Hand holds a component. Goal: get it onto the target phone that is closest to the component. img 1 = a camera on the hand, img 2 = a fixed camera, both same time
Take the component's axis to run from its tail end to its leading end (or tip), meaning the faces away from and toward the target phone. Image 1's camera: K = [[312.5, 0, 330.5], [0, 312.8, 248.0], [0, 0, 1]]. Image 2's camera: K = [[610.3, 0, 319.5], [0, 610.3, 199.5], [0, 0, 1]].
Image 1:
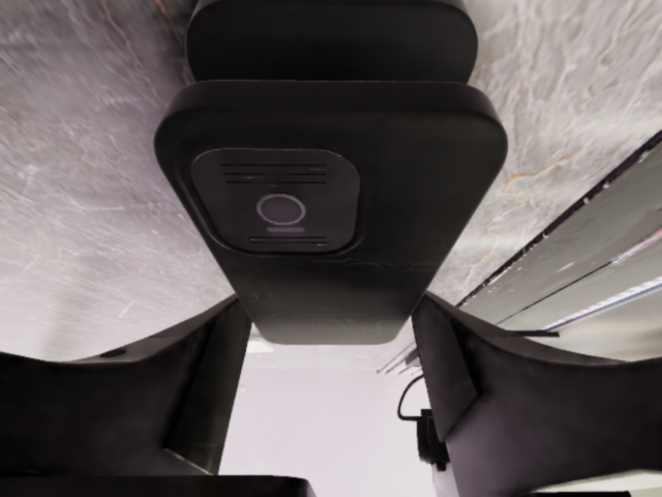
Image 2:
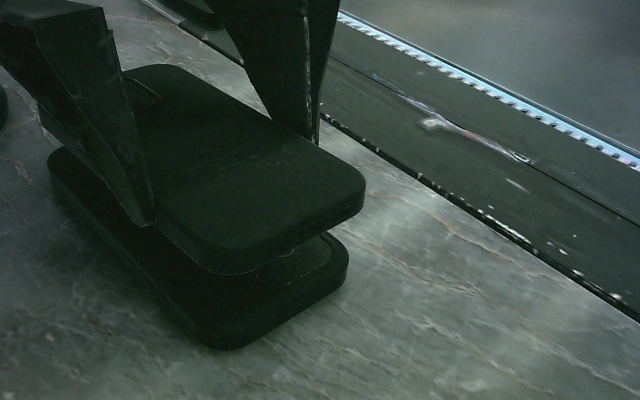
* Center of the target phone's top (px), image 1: (330, 210)
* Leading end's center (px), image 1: (330, 265)
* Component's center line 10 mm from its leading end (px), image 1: (329, 287)
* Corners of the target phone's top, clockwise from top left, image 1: (168, 12), (494, 14), (387, 279), (272, 279)
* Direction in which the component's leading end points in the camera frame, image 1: [0.00, -0.84, 0.54]
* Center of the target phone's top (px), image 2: (188, 199)
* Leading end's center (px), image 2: (190, 157)
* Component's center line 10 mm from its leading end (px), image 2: (189, 137)
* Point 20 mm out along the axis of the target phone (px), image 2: (187, 163)
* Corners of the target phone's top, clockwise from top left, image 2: (38, 151), (168, 111), (360, 254), (219, 338)
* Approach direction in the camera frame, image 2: [-0.09, 0.79, 0.60]
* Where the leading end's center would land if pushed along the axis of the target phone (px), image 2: (192, 203)
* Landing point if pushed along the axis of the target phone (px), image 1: (330, 214)

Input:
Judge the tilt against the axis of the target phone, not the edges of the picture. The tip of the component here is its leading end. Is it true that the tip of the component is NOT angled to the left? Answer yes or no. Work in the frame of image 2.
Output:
yes

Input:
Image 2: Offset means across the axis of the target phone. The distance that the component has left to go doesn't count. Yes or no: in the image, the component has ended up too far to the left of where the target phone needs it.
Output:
No

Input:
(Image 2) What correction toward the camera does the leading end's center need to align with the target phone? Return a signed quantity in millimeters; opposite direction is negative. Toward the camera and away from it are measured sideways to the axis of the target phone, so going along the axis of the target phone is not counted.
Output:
-2.7

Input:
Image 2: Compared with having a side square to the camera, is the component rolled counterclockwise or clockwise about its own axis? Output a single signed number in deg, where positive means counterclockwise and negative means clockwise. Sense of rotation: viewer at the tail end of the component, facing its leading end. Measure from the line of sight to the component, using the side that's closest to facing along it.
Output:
31

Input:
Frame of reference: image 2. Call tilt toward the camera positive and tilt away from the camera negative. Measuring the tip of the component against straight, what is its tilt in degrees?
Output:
+3°
